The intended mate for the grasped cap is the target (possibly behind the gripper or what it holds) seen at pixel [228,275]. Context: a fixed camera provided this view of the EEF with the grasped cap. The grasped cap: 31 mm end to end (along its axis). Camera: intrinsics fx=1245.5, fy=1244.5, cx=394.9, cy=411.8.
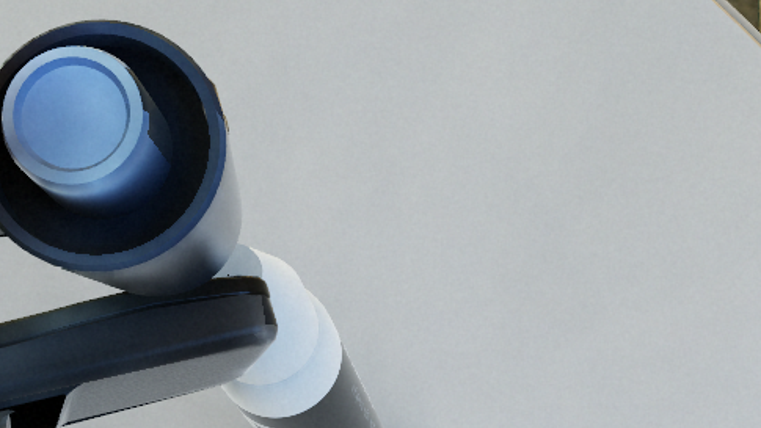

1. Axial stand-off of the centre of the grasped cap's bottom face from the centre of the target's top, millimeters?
26 mm
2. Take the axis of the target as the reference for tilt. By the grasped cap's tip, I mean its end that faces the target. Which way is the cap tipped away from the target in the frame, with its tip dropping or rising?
rising
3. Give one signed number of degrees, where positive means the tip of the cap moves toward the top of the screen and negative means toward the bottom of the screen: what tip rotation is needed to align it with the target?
-12.5
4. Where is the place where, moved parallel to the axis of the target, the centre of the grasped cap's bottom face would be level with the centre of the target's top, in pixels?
(228, 318)
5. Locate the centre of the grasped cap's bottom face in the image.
(160, 216)
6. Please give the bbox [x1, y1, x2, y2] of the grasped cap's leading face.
[76, 134, 243, 299]
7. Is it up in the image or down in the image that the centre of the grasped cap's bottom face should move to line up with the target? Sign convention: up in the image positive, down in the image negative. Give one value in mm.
5
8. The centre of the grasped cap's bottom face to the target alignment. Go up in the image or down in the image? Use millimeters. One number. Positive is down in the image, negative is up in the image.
-5
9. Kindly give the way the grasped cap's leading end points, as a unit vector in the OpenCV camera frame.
[0.01, 0.07, 1.00]
